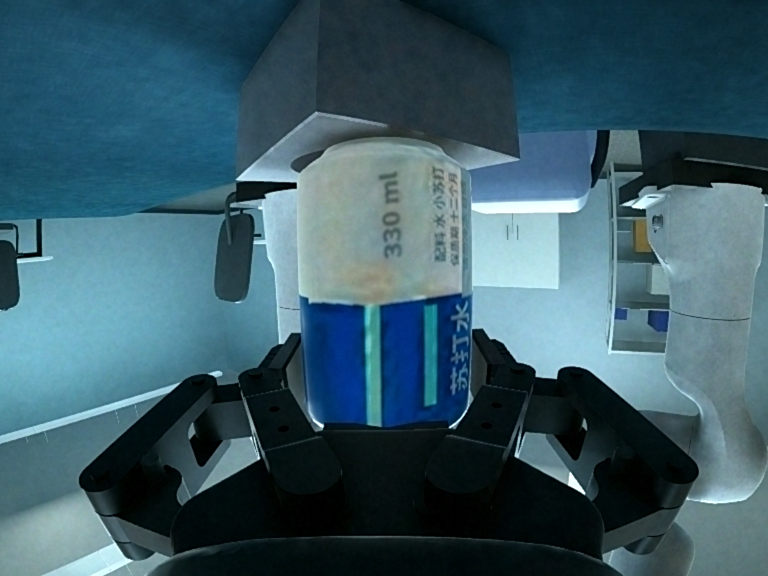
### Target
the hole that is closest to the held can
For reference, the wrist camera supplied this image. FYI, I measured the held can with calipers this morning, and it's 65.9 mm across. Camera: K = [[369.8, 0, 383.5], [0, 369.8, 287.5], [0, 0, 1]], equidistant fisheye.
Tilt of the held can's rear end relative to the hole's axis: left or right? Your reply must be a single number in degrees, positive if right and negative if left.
0

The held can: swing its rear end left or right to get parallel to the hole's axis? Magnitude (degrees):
0°

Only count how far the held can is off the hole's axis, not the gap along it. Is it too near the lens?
Yes

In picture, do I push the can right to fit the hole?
No
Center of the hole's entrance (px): [365, 165]
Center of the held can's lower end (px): [383, 154]
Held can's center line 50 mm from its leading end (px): [385, 283]
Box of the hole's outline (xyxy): [290, 145, 441, 179]
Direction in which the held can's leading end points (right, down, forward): [-0.02, -0.99, -0.10]

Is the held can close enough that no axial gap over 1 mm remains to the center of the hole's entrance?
Yes
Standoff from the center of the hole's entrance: 1 mm
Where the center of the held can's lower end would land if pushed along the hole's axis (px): [383, 152]
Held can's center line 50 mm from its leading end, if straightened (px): [386, 283]
